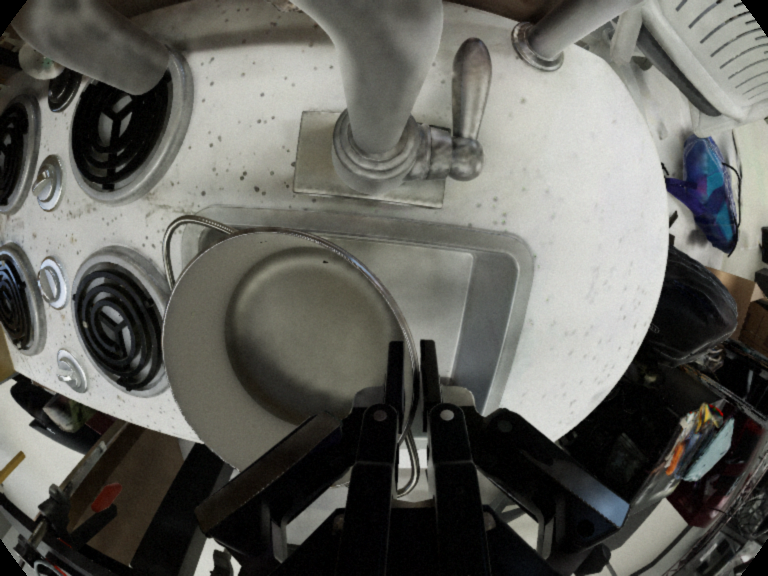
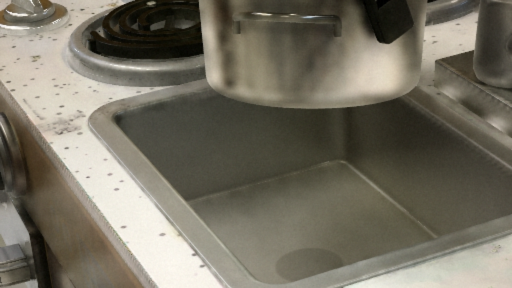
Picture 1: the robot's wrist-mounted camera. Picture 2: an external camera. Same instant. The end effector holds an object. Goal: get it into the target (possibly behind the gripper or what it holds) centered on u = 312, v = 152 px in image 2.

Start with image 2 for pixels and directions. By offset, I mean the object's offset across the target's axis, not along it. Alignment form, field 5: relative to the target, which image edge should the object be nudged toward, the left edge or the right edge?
Left edge
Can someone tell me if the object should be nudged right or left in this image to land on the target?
It should be nudged left.
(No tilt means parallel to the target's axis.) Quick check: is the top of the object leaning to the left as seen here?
No.
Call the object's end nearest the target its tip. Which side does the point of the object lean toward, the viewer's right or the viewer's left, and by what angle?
The viewer's left, 3.4°
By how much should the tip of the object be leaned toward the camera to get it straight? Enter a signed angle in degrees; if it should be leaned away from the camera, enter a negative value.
-12.3°
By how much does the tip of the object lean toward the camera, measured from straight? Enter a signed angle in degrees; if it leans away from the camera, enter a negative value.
12.3°
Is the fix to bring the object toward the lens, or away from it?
Toward the lens, 29 mm.
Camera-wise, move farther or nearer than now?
Nearer
